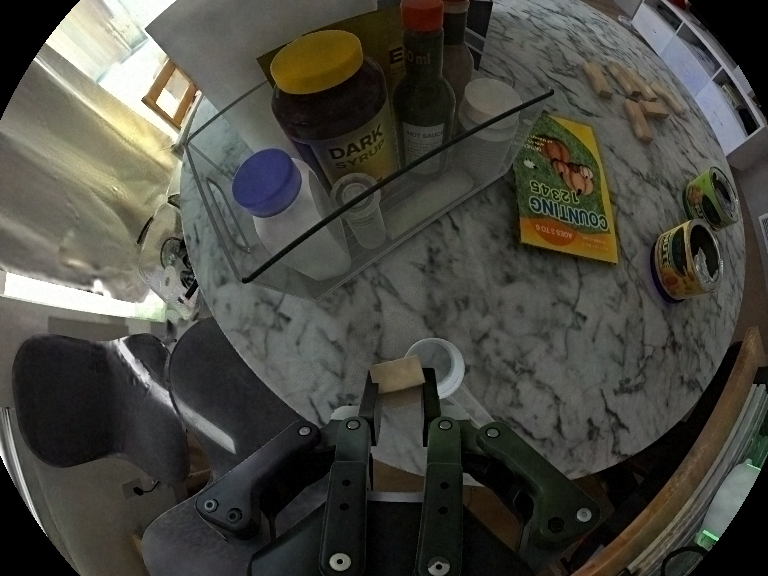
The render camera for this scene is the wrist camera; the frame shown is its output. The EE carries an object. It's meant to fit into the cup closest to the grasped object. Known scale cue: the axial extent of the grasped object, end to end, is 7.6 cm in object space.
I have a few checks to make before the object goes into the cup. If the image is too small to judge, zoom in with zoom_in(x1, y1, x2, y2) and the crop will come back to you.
zoom_in(320, 300, 510, 490)
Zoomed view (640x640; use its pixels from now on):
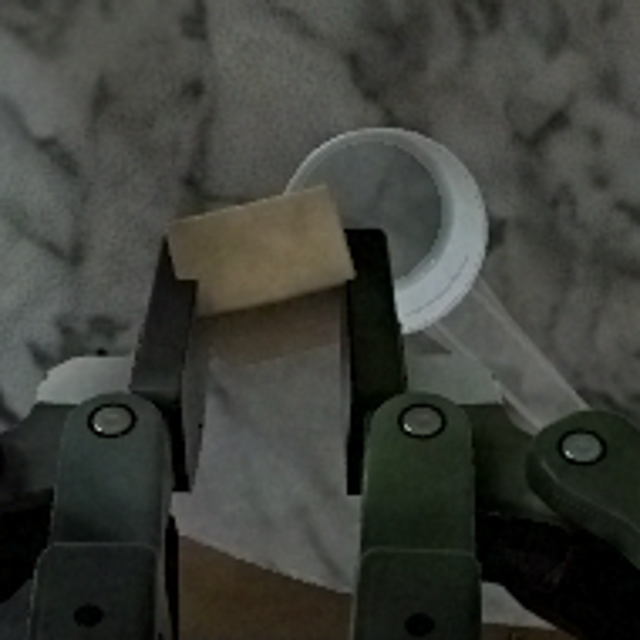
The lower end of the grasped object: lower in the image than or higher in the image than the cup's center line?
Lower
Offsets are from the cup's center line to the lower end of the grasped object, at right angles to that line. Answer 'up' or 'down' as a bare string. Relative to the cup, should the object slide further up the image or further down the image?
up
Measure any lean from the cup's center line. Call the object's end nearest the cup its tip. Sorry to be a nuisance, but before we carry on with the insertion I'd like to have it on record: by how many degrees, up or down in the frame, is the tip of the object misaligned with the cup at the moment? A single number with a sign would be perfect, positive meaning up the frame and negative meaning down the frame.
-20°
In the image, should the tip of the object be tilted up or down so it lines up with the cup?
up
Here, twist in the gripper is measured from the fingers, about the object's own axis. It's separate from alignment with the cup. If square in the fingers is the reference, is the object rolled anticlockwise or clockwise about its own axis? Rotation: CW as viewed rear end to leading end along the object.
Anticlockwise
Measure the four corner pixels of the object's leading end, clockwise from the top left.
[212, 302], [323, 275], [341, 341], [228, 369]
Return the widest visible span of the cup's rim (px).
204
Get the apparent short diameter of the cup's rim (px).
197
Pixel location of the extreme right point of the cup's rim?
[483, 231]
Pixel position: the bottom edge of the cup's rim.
[381, 333]
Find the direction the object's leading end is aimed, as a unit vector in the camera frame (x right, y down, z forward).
[0.09, 0.48, 0.87]
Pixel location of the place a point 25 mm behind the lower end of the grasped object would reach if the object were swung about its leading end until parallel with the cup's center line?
[272, 349]
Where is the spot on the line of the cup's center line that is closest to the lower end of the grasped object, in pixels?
[384, 236]
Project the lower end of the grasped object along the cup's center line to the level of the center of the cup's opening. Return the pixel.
[277, 318]
